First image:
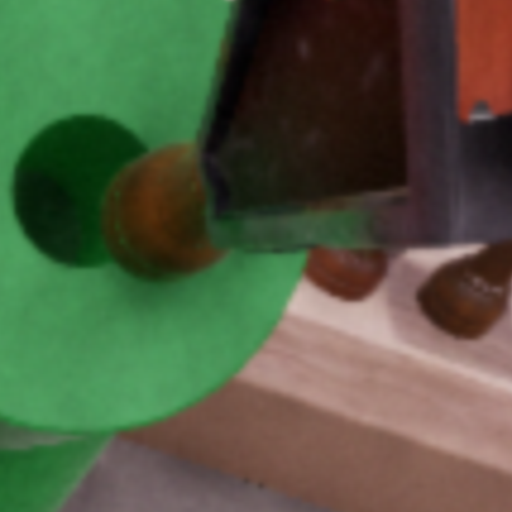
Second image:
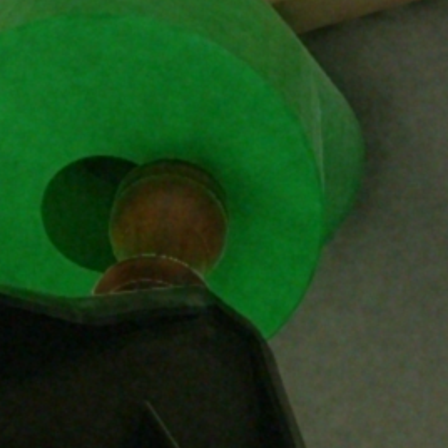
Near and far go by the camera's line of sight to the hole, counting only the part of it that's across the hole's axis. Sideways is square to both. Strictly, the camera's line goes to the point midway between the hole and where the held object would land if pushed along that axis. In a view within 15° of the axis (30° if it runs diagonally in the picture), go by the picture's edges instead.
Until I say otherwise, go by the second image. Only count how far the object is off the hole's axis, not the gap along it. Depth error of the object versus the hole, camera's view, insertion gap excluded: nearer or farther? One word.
nearer
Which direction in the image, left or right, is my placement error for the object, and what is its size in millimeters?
Right, 9.9 mm
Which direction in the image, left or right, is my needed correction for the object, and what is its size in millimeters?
Left, 9.9 mm
